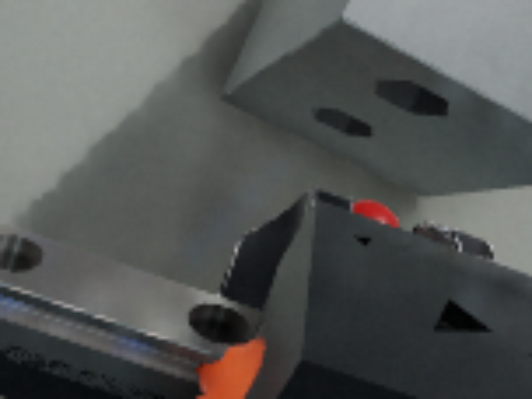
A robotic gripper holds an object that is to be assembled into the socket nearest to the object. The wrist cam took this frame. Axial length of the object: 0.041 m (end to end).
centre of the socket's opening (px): (410, 98)
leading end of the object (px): (376, 203)
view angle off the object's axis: 74 degrees

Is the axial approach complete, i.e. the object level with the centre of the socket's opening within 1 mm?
no
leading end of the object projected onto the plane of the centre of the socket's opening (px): (409, 102)
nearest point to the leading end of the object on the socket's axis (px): (376, 199)

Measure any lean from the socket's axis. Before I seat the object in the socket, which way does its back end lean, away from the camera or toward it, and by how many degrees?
Toward the camera, by 5 degrees.

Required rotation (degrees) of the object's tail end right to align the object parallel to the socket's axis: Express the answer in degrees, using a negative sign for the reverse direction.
-3

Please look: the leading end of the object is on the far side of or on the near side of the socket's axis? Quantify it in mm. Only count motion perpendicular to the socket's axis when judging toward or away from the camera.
Unclear from this view: probably between 5.0 mm to the near side and 5.0 mm to the far side. I'd look again from closer, or from another side.
